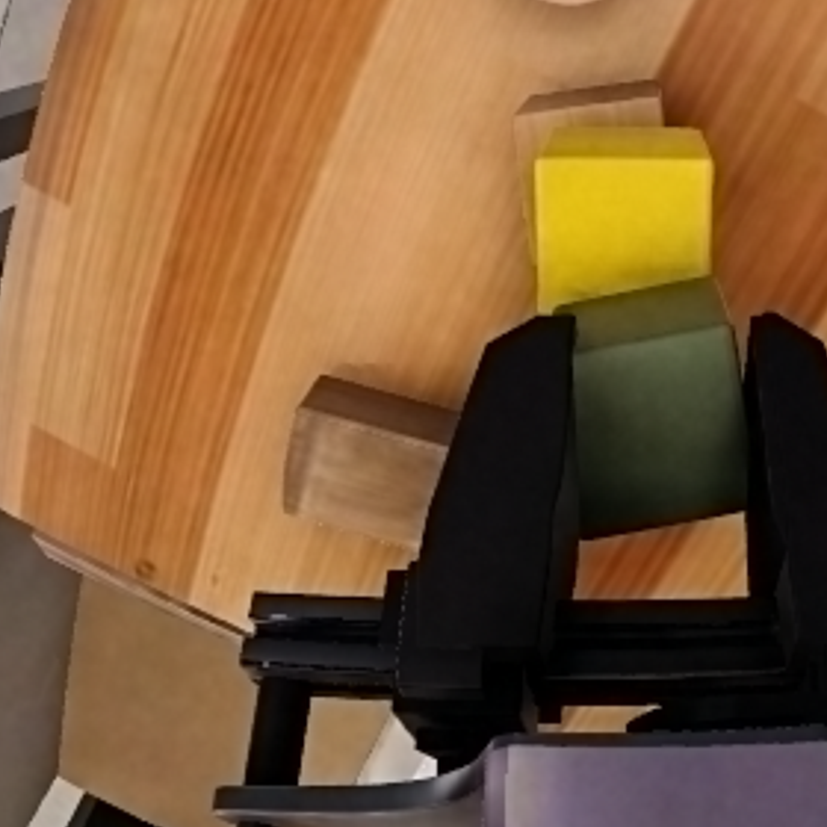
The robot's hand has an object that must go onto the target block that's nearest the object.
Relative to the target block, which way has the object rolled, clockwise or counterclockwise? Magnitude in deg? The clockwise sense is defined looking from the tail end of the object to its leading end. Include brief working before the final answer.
Across its leading end, its midline runs from (569,385) to (730,356)
Matched to the target block, that would run from (567,370) to (731,371)
So it's rolled about 11° counterclockwise
=> counterclockwise, 11°
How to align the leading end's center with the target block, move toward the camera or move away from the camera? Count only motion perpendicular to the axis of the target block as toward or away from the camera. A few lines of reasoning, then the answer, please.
Leading end at (649,371), target block at (623,245)
Gap along the axis ≈ 3.6 mm
Pushed straight on, it lands at (649,362)
Its miss has a component of 117.3 px away from the camera
Scale that way ≈ 5.83 px/mm
Offset = 117.3 / 5.83 = 20.1 mm
=> toward
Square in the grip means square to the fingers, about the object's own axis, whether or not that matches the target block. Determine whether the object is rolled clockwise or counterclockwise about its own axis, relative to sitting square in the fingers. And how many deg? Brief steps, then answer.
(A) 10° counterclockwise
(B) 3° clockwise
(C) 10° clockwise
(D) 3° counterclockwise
Across its leading end, its midline runs from (569,385) to (730,356)
Square in the fingers, that would run from (567,372) to (731,369)
So it's rolled about 10° counterclockwise
=> A
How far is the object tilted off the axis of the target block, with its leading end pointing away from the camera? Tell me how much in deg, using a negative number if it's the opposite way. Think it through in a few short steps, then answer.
Leading end at (649,371)
20 mm back along its center line: (651,419)
If it were straight, that would be at (651,428)
The difference has a component of 8.7 px toward the camera
At about 6.25 px/mm, that's 8.7 / 6.25 = 1.4 mm
Its tail end leans asin(1.4 / 20) = 4° that way, so its leading end points away from the camera
=> 4
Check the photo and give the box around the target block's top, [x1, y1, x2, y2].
[533, 157, 715, 328]
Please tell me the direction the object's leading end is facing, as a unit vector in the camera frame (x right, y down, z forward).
[-0.01, -0.33, 0.94]
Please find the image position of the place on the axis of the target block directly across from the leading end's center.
(623,251)
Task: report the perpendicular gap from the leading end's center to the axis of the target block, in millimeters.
20.5 mm
